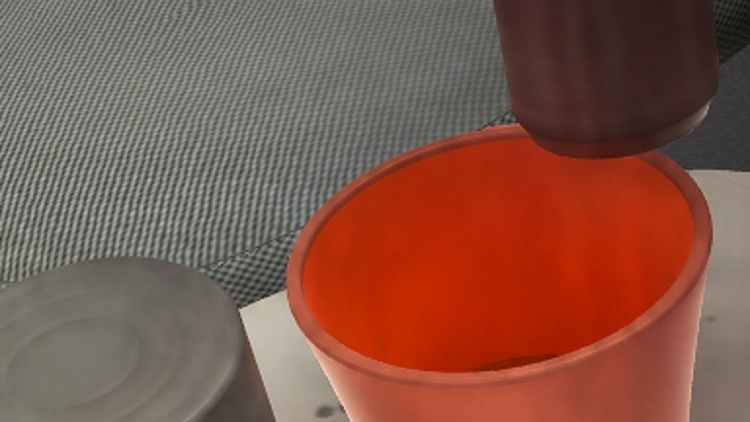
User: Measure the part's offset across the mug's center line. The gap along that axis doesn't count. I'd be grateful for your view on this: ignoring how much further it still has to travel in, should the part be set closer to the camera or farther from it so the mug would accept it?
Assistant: closer
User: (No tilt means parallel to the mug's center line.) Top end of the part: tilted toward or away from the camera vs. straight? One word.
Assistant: away
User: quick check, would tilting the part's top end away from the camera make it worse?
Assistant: yes
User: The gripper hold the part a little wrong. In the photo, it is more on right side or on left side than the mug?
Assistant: Right side
